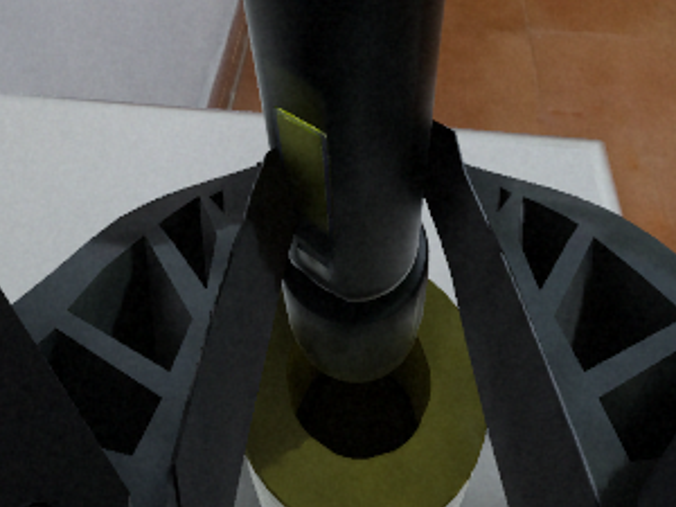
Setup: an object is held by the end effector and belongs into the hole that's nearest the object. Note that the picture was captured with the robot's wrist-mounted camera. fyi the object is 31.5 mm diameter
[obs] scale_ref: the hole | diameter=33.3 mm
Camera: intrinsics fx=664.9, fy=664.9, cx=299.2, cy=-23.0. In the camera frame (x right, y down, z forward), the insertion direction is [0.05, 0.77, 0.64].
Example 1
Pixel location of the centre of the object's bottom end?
(354, 312)
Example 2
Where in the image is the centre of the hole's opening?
(357, 373)
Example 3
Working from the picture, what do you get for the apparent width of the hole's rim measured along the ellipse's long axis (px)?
160
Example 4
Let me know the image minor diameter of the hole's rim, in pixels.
142
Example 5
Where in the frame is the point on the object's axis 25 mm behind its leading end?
(352, 265)
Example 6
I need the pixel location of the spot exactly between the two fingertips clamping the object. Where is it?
(348, 143)
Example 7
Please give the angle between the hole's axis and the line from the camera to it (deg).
19
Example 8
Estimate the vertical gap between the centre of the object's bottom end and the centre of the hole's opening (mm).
6
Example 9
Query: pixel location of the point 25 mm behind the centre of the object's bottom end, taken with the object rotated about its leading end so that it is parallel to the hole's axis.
(354, 260)
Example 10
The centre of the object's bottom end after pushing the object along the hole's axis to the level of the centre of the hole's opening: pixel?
(354, 322)
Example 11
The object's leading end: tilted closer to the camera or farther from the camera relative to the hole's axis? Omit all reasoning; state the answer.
farther
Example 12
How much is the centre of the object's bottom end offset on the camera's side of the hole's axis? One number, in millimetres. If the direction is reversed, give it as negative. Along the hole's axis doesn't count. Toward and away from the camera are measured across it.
-11
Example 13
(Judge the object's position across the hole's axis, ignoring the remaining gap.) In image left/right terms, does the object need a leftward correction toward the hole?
No
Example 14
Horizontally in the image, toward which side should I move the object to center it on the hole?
The right.
